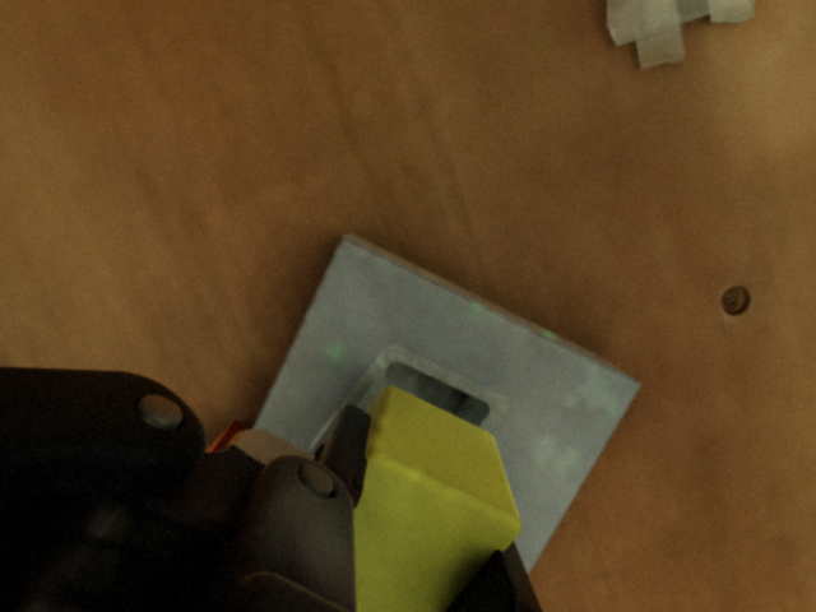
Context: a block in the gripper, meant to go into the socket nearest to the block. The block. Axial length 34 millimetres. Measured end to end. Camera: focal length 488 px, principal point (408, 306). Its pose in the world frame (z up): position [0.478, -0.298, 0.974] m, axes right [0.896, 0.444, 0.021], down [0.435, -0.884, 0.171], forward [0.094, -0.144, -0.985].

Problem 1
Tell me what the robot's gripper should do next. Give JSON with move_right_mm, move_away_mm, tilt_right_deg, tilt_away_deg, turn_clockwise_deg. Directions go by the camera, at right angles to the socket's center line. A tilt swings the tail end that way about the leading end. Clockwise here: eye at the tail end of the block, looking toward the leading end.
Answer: {"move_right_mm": 1.3, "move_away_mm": -0.4, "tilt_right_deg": 3, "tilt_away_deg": 0, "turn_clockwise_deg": 0}

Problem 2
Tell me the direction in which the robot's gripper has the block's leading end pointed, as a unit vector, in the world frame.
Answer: [0.05, 0.02, -1.00]

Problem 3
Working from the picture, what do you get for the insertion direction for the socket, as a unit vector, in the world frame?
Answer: [0.00, 0.00, -1.00]

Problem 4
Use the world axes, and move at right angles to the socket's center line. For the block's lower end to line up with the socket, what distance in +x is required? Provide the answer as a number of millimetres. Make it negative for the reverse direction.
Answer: 0.9
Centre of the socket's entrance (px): (409, 426)
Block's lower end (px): (405, 454)
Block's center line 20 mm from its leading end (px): (401, 502)
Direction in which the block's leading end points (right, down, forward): [0.04, -0.17, 0.99]
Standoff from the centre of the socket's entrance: 14.4 mm
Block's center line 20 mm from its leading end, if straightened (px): (407, 502)
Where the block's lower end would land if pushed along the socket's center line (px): (404, 428)
